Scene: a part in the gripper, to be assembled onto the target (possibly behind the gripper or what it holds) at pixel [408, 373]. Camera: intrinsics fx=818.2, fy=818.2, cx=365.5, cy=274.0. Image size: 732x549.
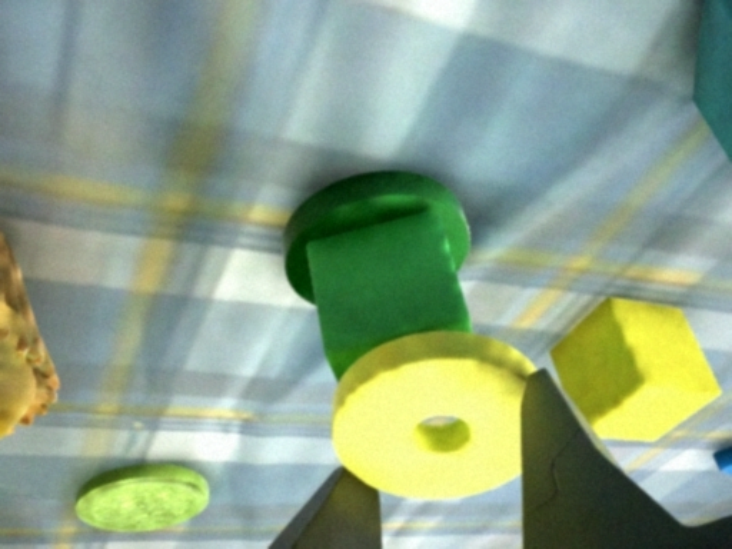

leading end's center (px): [438, 405]
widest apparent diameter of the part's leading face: 213 px
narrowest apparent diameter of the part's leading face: 140 px
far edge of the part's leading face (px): [450, 469]
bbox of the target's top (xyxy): [322, 318, 482, 420]
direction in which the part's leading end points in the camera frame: [-0.02, -0.64, 0.77]
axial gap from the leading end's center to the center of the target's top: 8 mm
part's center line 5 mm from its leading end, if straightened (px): [443, 427]
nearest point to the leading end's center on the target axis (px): [416, 407]
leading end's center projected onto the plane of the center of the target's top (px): [429, 372]
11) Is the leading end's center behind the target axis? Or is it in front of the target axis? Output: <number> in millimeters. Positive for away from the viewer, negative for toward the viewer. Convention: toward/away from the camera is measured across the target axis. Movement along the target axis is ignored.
2
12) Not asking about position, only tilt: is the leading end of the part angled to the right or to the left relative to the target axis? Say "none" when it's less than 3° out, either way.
right
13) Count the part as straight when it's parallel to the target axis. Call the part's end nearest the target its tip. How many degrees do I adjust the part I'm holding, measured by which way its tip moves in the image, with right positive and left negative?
-6.3°
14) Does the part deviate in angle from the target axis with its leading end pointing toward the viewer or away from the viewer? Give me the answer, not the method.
away
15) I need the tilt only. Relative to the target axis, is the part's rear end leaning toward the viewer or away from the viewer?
toward
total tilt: 15.5°
